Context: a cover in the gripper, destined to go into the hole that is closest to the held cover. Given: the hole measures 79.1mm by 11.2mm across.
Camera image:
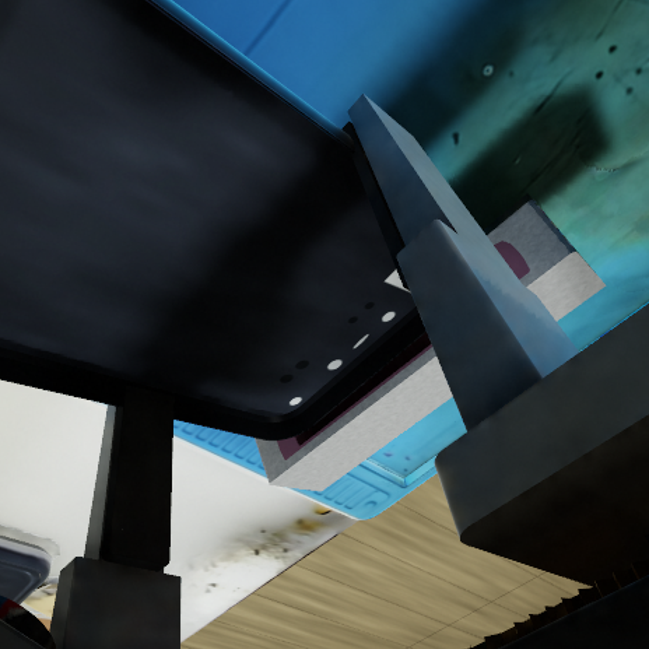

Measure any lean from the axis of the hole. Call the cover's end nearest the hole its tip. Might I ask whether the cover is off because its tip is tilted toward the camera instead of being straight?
Yes
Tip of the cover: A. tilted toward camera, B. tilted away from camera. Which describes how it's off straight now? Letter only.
A
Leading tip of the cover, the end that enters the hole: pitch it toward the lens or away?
Away
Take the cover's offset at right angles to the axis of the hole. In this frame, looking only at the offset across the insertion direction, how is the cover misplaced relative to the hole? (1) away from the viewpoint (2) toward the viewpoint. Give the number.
2
